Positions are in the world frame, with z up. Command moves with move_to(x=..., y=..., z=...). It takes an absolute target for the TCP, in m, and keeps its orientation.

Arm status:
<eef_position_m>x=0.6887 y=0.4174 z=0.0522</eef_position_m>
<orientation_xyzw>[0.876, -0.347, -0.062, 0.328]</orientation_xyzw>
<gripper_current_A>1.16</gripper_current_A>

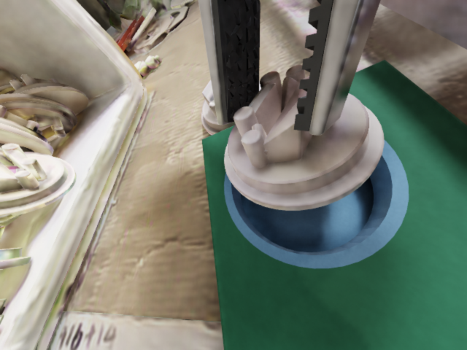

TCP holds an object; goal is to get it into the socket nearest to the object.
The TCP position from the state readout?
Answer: x=0.6887 y=0.4174 z=0.0522
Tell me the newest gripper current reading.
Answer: 1.16 A
